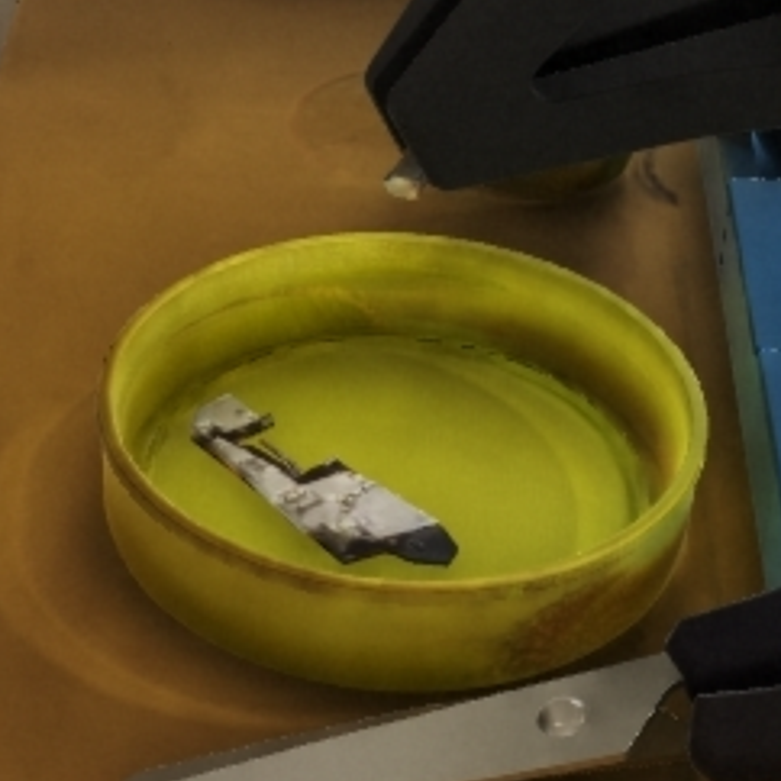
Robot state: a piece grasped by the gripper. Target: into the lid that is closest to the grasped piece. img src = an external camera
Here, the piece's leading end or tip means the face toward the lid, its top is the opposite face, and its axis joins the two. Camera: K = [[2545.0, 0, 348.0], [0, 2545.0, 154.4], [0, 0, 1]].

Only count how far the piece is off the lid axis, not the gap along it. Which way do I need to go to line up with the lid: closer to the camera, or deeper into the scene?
Deeper into the scene.
